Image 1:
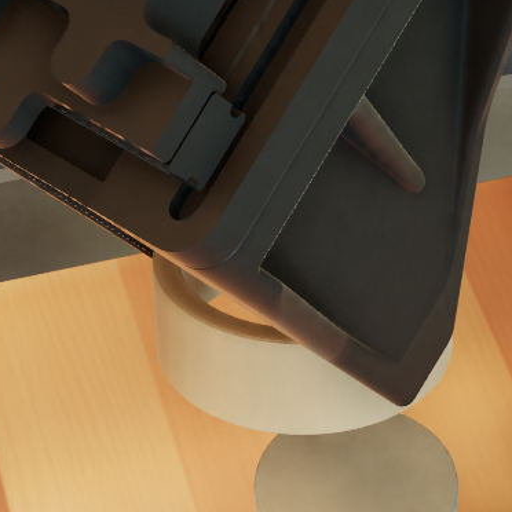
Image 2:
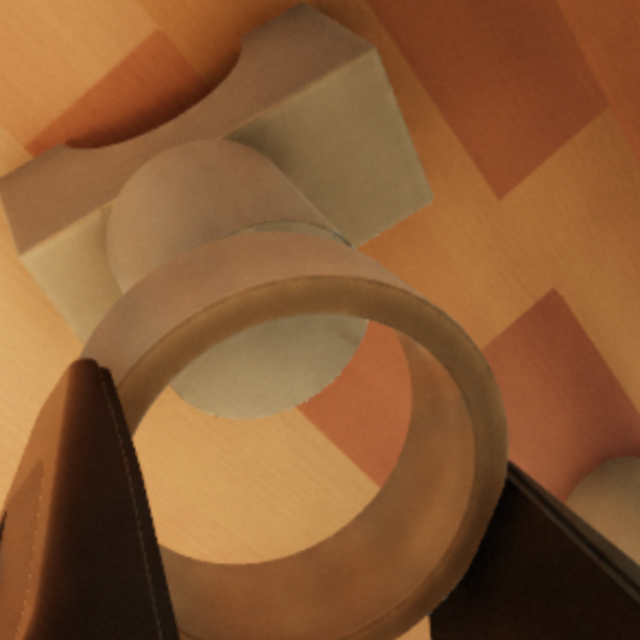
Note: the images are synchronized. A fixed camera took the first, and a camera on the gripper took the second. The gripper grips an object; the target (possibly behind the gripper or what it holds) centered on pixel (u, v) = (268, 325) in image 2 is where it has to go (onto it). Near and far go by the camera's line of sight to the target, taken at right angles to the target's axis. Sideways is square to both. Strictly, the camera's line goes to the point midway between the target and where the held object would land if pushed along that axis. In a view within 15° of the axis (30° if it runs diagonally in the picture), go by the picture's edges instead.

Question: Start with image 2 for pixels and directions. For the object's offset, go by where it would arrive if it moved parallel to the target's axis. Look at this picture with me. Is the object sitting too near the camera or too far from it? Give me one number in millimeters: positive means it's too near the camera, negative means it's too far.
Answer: +6.9 mm

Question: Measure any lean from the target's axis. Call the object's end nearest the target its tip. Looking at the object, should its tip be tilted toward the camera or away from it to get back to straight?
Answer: toward

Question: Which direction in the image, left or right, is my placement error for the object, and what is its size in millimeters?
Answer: Left, 6.4 mm

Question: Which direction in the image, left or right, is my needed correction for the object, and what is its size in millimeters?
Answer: Right, 6.4 mm
